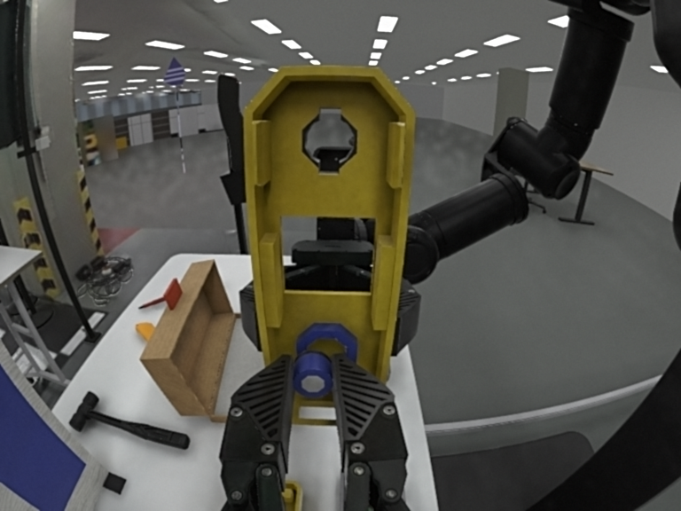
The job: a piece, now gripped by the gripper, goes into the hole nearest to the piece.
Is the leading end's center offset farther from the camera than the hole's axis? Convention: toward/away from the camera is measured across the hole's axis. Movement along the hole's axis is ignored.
Yes

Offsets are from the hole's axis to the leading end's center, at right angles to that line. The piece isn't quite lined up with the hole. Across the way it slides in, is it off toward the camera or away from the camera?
away

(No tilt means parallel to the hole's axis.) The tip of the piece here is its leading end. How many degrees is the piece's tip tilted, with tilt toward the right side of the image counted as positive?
-4°

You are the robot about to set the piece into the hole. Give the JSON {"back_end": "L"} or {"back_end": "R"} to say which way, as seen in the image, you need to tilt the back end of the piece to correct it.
{"back_end": "L"}

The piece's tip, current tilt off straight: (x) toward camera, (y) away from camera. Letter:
y

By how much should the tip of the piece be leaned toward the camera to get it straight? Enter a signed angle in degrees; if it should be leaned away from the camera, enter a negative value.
4°

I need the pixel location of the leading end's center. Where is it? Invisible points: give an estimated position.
[312, 362]

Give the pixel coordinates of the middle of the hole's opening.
[326, 354]

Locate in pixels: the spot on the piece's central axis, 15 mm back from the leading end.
[312, 378]

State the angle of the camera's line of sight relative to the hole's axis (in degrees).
41°

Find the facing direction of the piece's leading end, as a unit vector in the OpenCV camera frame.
[-0.08, -0.33, 0.94]

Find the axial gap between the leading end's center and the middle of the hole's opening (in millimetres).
2.5 mm

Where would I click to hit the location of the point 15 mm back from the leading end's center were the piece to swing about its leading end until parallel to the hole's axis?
[310, 380]

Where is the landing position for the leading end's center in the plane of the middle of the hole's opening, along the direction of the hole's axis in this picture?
[312, 359]

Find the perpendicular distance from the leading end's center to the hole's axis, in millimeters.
9.1 mm
